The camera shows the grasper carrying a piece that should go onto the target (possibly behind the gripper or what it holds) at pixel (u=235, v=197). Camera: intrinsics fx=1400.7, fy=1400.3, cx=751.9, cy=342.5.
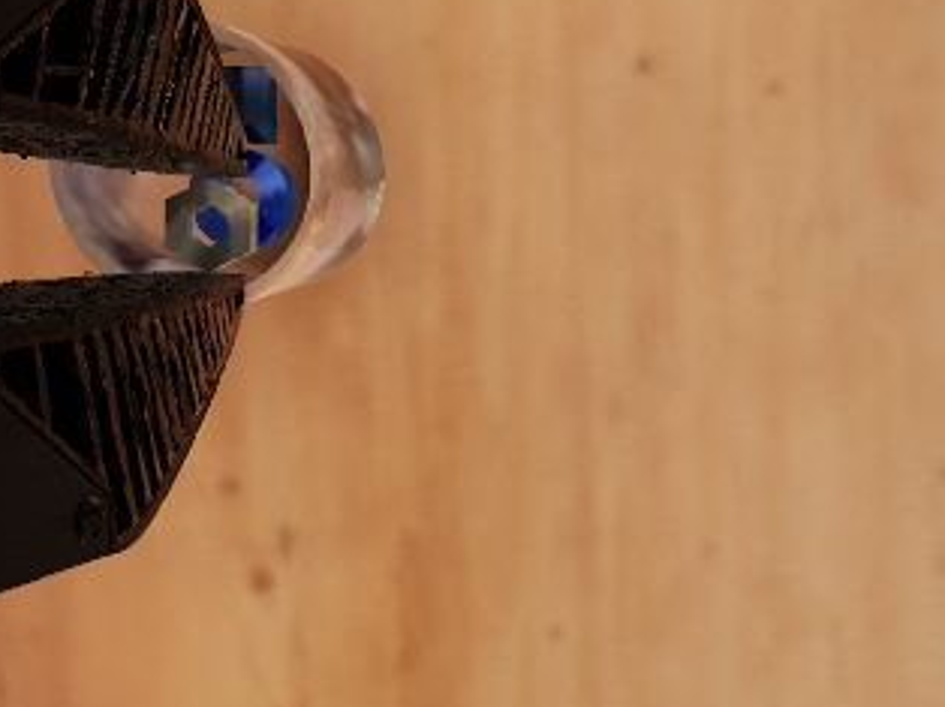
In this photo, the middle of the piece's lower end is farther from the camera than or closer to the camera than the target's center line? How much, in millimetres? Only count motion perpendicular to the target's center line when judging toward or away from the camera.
Closer, 8.6 mm

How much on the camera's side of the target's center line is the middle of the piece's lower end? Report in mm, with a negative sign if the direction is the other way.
+8.6

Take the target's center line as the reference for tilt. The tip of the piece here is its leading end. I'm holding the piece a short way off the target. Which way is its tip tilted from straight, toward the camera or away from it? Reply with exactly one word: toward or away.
away

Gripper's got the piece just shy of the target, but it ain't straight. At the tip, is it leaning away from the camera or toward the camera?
Away
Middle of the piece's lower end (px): (215, 225)
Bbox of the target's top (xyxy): [188, 146, 283, 248]
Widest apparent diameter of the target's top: 103 px
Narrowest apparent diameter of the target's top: 95 px
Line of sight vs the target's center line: 27°
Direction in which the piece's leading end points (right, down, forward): [-0.19, -0.08, 0.98]
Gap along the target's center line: 23.0 mm
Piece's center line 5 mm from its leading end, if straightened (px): (196, 225)
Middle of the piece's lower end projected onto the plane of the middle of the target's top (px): (288, 225)
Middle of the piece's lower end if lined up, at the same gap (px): (156, 194)
